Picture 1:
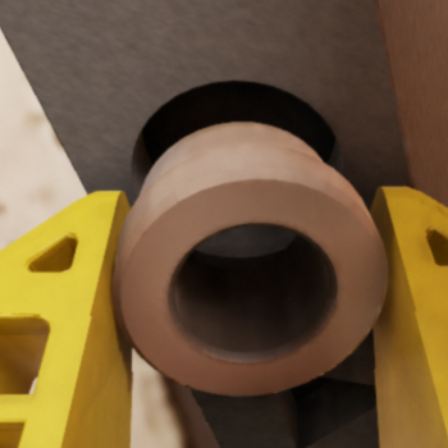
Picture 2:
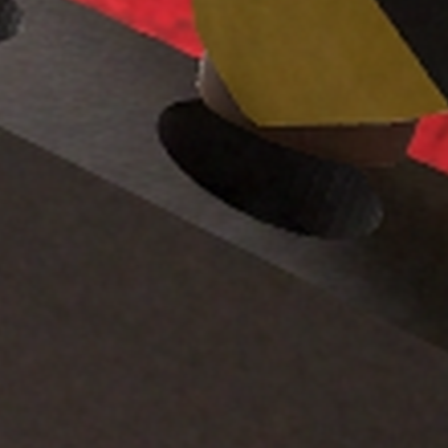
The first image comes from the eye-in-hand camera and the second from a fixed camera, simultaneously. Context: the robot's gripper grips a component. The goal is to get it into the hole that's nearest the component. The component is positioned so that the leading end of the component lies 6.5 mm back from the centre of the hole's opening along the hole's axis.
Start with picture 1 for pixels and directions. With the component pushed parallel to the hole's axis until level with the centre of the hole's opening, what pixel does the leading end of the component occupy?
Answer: [238, 186]

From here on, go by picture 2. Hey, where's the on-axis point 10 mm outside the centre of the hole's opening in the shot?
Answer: [295, 94]

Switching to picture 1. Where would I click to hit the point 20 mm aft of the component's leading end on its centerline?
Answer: [251, 287]

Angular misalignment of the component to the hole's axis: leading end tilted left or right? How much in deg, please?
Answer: Left, 6°

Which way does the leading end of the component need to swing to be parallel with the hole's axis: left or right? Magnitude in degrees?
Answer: Right, 6°

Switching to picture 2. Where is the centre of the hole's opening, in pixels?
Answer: [269, 161]

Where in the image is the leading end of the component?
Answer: [297, 124]

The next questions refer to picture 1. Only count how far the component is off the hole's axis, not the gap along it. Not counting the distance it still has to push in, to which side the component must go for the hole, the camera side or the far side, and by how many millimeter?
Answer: To the camera side, 1.8 mm.

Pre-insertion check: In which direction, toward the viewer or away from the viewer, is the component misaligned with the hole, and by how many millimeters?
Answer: Away from the viewer, 1.8 mm

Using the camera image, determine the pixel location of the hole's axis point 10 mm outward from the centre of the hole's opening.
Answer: [235, 216]

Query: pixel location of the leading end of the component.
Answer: [237, 211]

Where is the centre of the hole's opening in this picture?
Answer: [237, 177]

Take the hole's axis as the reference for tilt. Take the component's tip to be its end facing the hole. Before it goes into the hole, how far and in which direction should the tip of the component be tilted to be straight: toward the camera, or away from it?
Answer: 8° toward the camera

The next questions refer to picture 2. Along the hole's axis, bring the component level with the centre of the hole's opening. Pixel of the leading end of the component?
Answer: [280, 168]

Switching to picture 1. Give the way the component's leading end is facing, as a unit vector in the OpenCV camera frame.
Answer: [-0.10, -0.50, 0.86]

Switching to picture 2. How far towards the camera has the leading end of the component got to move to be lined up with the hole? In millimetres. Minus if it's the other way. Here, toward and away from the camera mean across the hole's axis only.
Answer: -0.4
